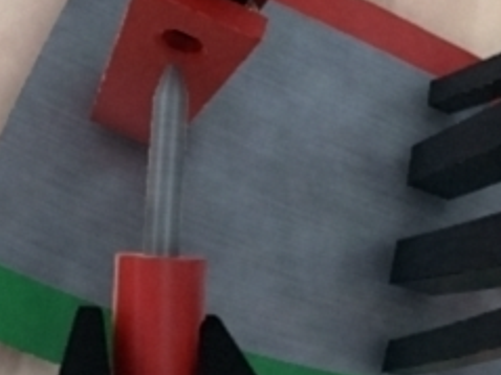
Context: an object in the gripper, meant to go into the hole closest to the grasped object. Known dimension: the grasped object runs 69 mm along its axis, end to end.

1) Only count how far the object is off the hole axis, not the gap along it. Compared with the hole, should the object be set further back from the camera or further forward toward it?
Further forward
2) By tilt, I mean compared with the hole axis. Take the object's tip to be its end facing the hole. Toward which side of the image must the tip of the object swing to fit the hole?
Right
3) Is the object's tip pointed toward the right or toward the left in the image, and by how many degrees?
Toward the left, 16°
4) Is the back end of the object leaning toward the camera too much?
No
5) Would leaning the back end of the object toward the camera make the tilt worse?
No
